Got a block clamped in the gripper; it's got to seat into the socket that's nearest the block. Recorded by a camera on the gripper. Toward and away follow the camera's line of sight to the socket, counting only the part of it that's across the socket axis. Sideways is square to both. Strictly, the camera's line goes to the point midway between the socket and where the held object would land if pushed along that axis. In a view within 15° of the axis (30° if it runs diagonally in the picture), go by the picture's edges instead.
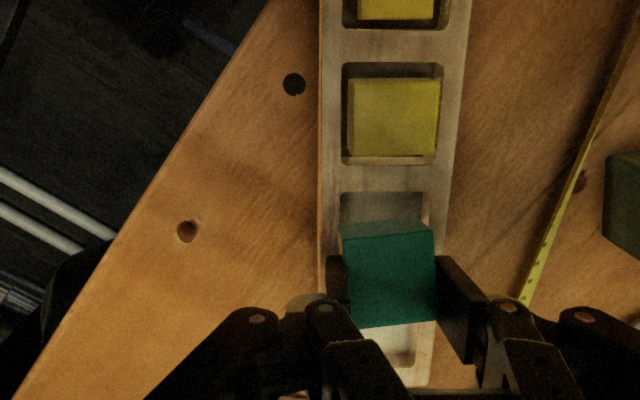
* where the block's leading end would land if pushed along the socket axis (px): (375, 248)
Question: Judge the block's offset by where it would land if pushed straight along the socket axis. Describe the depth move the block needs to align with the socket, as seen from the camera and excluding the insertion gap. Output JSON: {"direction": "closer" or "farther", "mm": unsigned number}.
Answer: {"direction": "closer", "mm": 4.4}
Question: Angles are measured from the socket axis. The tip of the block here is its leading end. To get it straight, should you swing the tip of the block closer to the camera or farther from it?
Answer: closer
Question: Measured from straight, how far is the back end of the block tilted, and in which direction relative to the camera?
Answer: 10°, toward the camera
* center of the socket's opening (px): (383, 235)
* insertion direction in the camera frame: [-0.04, -0.35, 0.94]
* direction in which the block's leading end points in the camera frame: [-0.04, -0.17, 0.98]
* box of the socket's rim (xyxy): [337, 191, 432, 277]
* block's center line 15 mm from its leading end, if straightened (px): (386, 280)
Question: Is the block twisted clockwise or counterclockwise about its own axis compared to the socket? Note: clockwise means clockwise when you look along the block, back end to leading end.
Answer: counterclockwise
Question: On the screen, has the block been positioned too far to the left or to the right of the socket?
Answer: It has been positioned too far to the left.
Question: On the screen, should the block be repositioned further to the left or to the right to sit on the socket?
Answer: It should be repositioned further to the right.
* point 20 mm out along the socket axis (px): (392, 258)
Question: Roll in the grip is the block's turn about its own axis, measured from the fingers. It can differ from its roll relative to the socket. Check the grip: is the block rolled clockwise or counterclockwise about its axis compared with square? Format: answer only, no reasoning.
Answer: counterclockwise
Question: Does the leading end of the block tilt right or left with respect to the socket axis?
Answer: left
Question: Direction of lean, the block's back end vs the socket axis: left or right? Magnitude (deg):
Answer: right, 4°
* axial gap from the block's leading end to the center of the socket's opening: 11.2 mm
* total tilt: 11°
